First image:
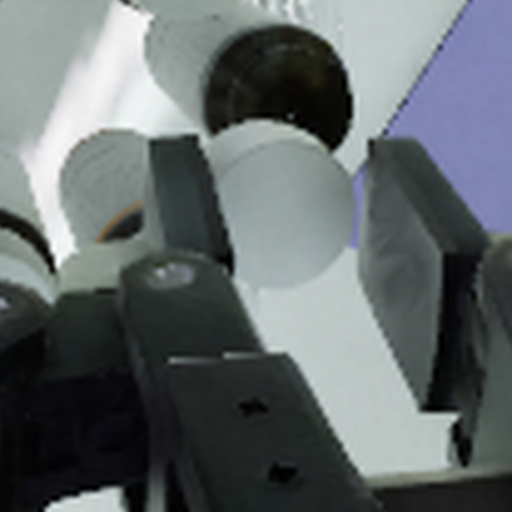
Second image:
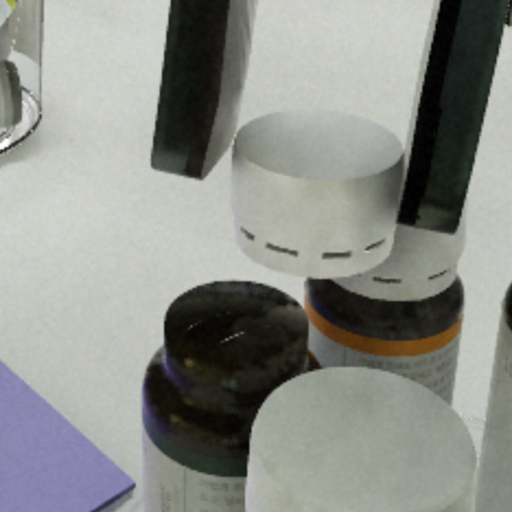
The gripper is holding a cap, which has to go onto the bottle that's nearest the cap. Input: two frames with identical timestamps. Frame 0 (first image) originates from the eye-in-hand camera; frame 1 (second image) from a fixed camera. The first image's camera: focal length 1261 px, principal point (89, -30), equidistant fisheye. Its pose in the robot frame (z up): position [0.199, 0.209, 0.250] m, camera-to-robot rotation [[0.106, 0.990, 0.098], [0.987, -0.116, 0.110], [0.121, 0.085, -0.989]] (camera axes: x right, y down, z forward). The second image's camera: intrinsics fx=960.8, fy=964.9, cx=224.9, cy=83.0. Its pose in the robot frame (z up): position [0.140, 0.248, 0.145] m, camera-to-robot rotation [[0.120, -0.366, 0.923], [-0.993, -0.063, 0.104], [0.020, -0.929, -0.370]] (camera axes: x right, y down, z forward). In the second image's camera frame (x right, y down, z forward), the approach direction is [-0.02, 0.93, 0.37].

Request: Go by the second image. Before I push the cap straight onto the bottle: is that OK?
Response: No. Shift the cap 9.2 mm to the left and 8.2 mm nearer to the camera. Then slide it straight on.
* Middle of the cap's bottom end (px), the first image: (256, 190)
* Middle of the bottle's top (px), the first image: (295, 112)
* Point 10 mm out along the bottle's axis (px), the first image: (315, 126)
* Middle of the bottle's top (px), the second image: (236, 320)
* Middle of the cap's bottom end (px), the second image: (312, 235)
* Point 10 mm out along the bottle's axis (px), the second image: (238, 251)
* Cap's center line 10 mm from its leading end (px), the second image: (316, 166)
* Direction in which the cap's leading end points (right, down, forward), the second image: [-0.02, 0.93, 0.36]
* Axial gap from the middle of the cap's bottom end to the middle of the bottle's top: 8.0 mm
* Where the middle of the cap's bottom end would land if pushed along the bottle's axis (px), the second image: (309, 287)
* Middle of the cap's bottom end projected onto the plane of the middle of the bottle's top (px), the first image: (243, 177)
